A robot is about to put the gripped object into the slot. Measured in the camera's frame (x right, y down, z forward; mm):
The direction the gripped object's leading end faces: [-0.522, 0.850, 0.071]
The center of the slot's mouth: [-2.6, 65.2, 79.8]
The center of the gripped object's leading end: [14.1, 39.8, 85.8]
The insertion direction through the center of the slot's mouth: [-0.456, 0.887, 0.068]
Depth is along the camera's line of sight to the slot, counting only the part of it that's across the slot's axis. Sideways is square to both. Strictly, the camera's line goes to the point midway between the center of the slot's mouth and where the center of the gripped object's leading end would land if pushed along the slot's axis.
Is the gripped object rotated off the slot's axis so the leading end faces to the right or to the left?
left
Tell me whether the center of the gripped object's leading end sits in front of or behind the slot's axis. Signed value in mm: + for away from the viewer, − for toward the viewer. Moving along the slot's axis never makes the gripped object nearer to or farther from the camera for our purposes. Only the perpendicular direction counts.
+8.7
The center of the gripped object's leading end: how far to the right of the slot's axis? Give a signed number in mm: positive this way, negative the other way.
+0.3
